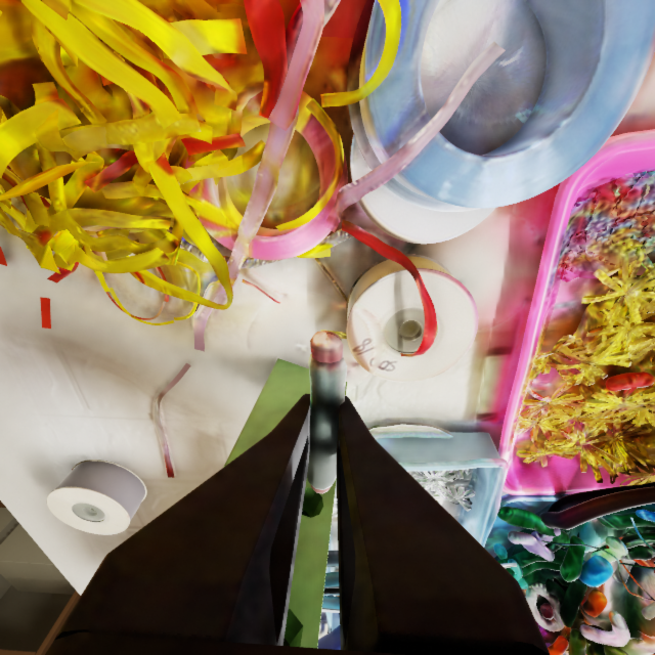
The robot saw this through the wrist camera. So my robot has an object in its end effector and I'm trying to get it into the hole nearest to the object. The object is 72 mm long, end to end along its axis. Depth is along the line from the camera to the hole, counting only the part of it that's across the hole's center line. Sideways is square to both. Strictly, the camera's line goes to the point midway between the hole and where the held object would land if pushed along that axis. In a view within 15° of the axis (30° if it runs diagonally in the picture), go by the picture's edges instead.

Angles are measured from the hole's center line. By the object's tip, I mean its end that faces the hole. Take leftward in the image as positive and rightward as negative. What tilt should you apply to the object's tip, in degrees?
15°

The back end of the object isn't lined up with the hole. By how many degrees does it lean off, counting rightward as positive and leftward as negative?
-15°

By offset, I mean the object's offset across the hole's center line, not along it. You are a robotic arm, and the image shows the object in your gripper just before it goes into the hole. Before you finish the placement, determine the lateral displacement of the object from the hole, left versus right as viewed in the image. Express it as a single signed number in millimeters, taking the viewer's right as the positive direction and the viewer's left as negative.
+2 mm

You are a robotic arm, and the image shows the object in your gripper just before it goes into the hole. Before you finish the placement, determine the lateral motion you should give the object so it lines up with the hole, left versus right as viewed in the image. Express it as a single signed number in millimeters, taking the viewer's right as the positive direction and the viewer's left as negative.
-2 mm

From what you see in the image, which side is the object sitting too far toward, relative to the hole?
The right

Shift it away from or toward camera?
Toward
